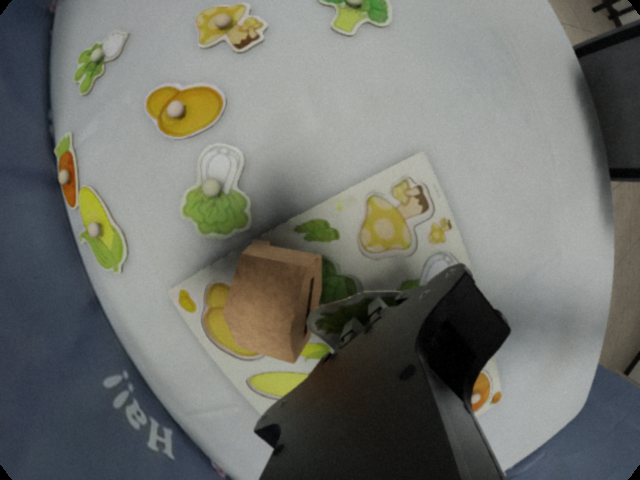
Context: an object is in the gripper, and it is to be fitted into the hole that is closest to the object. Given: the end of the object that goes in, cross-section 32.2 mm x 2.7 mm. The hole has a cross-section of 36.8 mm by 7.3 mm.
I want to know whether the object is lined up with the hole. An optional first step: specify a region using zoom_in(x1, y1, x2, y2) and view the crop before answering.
zoom_in(270, 240, 440, 410)
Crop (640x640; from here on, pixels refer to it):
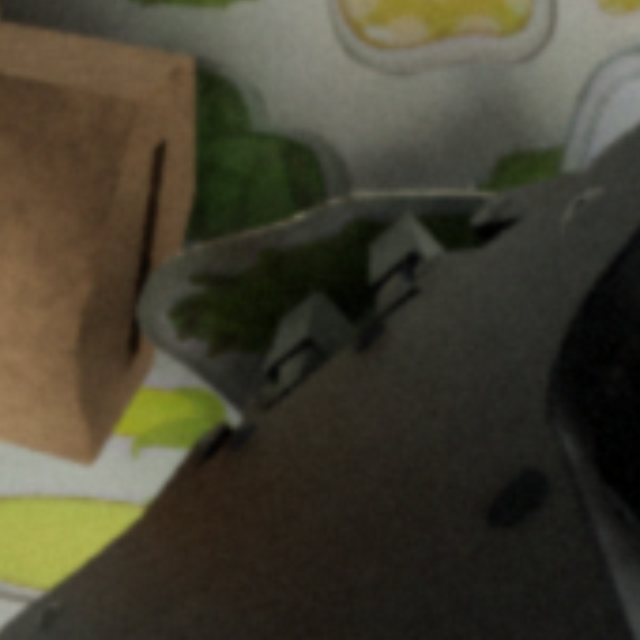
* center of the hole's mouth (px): [145, 257]
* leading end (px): [140, 299]
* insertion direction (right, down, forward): [-0.96, -0.16, 0.21]
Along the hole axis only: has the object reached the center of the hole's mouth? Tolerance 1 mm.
yes
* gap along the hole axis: 0.8 mm
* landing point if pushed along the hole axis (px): [135, 298]
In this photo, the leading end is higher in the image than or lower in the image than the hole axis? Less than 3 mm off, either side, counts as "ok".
lower
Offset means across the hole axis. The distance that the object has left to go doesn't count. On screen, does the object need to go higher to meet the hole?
Yes
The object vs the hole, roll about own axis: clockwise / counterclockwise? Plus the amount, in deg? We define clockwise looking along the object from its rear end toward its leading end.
clockwise, 7.3°
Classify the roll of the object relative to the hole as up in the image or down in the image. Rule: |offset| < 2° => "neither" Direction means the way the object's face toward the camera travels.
up
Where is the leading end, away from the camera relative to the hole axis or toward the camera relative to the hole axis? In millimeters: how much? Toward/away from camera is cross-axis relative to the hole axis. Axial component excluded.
Can't tell exactly from this view: somewhere between 9.0 mm toward and 3.0 mm away. A closer look or another angle would help.
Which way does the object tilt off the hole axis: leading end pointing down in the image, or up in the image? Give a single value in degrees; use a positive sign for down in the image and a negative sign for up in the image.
1.2
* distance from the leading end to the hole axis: 6.5 mm
